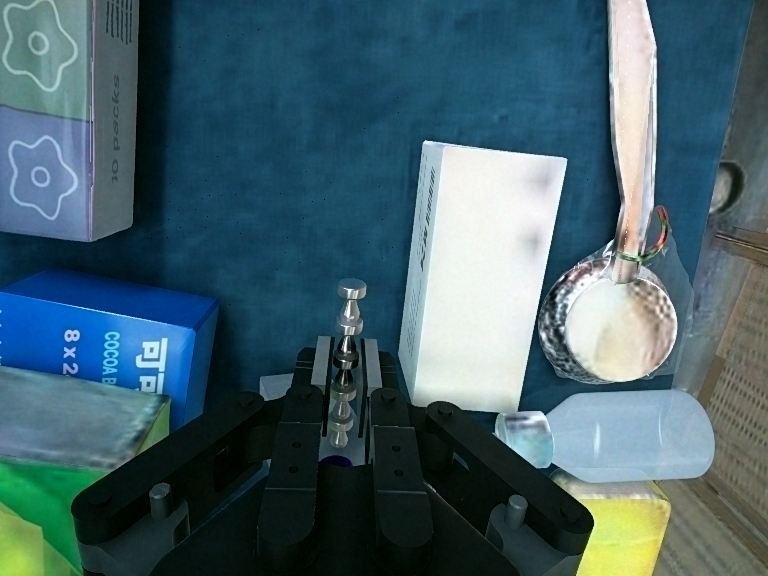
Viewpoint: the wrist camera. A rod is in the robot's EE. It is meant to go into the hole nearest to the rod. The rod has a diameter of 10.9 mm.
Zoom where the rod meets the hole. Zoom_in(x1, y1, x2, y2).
zoom_in(250, 340, 410, 500)
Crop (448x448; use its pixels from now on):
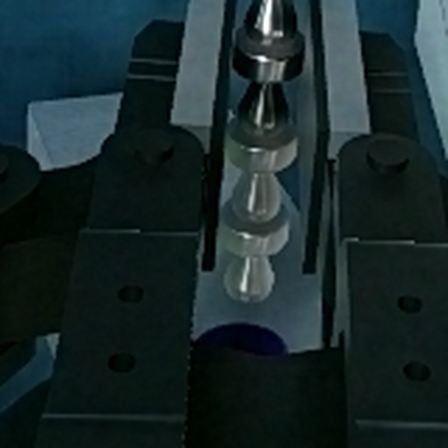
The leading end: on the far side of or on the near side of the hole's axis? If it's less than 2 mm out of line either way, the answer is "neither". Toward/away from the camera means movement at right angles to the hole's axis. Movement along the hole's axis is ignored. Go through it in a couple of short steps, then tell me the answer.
Leading end at [248, 291], hole at [240, 351]
Gap along the axis ≈ 8.4 mm
Pushed straight in, it lands at [245, 337]
Its miss has a component of 14.1 px to the far side
Scale that way ≈ 3.85 px/mm
Offset = 14.1 / 3.85 = 3.7 mm
Answer: Far side
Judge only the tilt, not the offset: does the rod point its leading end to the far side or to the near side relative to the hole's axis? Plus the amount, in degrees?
8° to the far side
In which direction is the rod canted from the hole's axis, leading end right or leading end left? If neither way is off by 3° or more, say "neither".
neither
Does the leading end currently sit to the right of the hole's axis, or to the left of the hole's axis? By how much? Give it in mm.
0.6 mm right
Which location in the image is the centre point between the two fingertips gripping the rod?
[267, 73]
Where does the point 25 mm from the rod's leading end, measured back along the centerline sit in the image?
[259, 162]
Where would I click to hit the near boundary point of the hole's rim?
[238, 379]
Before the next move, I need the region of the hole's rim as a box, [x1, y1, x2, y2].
[196, 324, 284, 379]
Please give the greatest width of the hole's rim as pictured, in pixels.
88
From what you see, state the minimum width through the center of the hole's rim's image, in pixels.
54
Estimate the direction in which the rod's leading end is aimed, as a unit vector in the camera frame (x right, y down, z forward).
[-0.10, 0.91, 0.40]
